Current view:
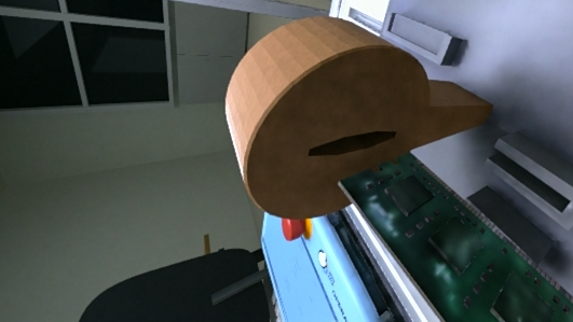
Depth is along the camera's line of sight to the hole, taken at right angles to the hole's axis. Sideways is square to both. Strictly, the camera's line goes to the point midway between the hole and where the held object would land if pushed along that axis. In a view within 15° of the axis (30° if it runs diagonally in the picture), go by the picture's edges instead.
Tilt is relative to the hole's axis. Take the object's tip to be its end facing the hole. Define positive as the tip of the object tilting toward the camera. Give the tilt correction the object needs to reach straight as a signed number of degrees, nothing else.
-4
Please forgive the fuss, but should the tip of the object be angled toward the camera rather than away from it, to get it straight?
No
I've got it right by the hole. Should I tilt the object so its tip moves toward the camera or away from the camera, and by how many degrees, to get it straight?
Tip away from the camera, 4°
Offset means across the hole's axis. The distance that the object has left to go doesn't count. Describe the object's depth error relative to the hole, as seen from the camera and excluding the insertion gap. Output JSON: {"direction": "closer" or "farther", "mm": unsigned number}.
{"direction": "farther", "mm": 3}
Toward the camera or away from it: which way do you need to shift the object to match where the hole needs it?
Toward
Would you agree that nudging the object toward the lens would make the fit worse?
No
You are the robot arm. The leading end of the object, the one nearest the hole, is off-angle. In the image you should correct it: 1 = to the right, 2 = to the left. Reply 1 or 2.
1
